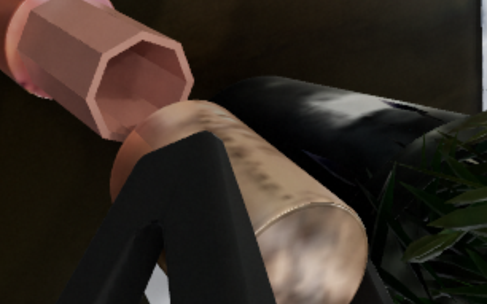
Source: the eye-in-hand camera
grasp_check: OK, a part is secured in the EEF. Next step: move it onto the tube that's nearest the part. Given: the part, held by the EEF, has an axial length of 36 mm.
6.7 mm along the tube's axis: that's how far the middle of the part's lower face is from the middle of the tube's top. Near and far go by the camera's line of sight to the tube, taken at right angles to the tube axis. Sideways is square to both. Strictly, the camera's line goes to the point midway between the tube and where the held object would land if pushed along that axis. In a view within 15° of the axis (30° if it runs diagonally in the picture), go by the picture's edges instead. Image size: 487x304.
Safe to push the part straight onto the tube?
Not yet. Swing the part's tail end 5° toward the top of the picture, pivoting on its leading end. Move the part 7 mm toward the top of the picture and 11 mm to the near side. Then guide it straight on.
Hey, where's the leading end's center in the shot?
[178, 167]
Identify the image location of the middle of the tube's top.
[142, 89]
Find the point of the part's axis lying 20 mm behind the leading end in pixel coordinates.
[238, 226]
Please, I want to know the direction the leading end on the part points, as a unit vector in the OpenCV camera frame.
[-0.50, -0.36, 0.79]
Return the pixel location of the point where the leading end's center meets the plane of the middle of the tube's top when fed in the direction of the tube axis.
[159, 153]
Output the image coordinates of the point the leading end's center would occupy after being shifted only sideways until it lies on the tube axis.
[161, 102]
